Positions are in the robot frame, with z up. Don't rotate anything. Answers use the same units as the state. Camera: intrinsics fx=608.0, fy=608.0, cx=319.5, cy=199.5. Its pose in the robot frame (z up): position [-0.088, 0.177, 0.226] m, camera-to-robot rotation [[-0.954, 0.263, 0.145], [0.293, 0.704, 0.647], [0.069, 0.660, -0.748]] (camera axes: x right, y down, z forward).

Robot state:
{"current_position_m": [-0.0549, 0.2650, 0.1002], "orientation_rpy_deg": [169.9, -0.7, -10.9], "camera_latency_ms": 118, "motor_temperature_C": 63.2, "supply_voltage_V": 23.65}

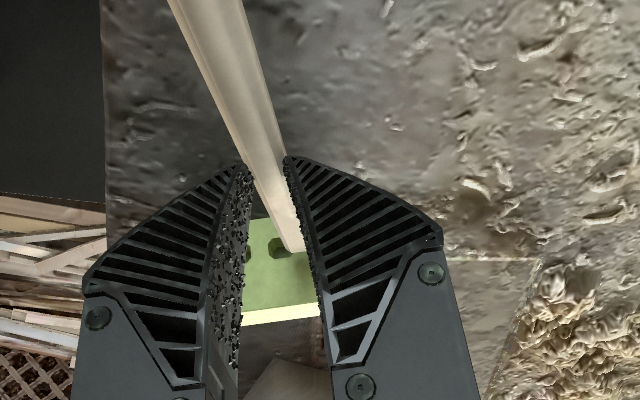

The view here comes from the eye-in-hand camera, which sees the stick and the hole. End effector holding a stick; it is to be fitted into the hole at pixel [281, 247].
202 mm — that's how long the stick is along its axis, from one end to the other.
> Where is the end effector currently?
[-0.0549, 0.2650, 0.1002]
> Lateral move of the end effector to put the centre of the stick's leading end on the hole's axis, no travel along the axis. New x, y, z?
[-0.0467, 0.2624, 0.0979]
